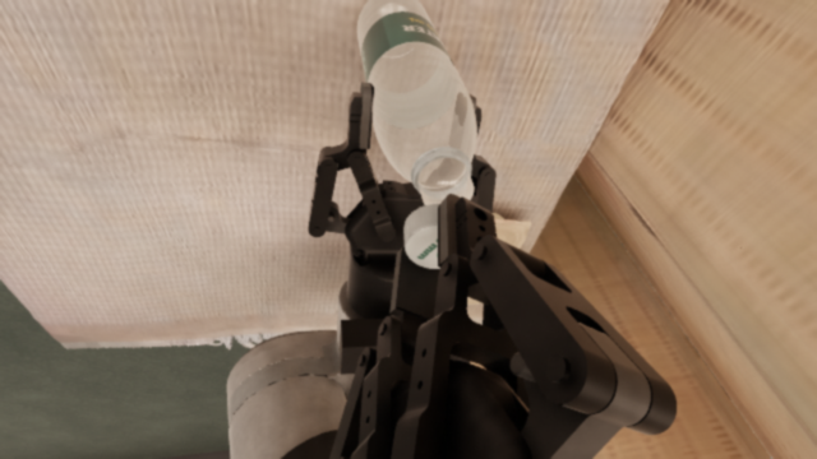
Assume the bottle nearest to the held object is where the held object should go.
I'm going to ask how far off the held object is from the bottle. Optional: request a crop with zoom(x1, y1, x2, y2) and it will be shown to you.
zoom(370, 140, 520, 290)
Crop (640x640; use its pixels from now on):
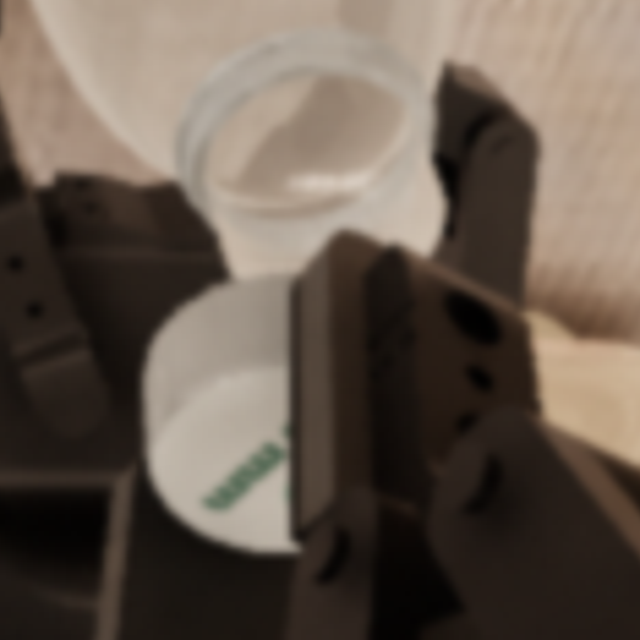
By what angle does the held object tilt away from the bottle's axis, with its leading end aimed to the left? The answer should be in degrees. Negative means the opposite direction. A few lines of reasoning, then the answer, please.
Leading end at (287, 375)
10 mm back along its center line: (291, 443)
If it were straight, that would be at (305, 443)
The difference has a component of 13.2 px to the left
At about 9.62 px/mm, that's 13.2 / 9.62 = 1.4 mm
Its rear end leans asin(1.4 / 10) = 8° that way, so its leading end points to the right
=> -8
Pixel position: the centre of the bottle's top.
(334, 230)
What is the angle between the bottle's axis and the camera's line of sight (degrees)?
43 degrees
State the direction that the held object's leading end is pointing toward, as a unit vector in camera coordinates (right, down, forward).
[0.01, -0.72, 0.70]
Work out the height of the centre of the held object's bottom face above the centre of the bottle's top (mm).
19.1 mm
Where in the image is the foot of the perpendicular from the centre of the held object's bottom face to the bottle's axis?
(371, 346)
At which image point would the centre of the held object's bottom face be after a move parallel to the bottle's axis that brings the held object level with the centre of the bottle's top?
(256, 257)
